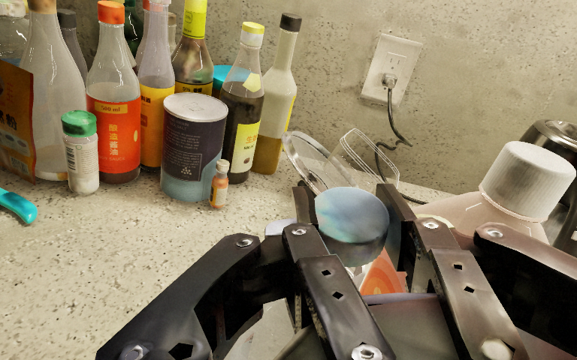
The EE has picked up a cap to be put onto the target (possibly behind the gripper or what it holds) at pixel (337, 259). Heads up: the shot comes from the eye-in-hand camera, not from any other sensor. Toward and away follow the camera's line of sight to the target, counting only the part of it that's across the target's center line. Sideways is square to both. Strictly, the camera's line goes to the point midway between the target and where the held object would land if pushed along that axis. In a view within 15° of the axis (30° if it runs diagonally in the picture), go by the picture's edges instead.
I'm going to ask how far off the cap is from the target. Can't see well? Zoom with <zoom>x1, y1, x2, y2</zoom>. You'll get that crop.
<zoom>270, 170, 410, 310</zoom>
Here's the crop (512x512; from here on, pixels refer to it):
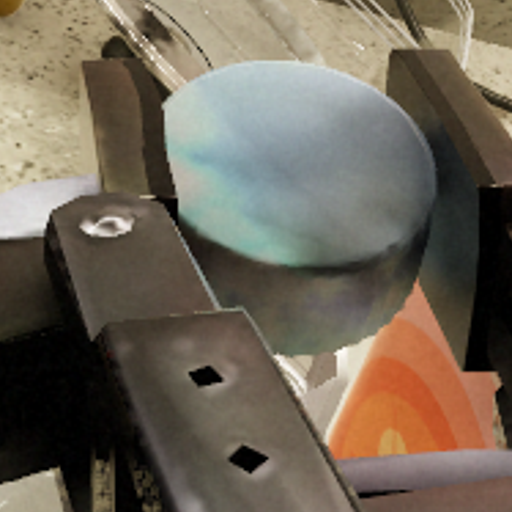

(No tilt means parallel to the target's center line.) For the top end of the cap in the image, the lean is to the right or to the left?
left

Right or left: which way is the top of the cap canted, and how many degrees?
Left, 8 degrees

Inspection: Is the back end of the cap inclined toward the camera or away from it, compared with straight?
The back end is inclined 13° toward the camera.

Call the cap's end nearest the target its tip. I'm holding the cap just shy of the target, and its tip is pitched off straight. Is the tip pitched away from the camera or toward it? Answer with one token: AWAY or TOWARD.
AWAY

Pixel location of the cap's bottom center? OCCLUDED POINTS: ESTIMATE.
(275, 241)

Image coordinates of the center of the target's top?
(245, 326)

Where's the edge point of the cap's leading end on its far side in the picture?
(309, 145)

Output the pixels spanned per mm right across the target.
8.5

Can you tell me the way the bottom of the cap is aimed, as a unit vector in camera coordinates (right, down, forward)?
[-0.01, 0.74, 0.67]

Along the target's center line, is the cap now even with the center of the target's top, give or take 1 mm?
no

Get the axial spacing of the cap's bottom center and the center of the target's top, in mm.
13.4

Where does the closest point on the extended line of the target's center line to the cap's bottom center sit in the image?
(278, 243)

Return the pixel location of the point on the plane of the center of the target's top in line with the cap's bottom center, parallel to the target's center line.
(243, 323)

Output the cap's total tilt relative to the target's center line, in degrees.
15
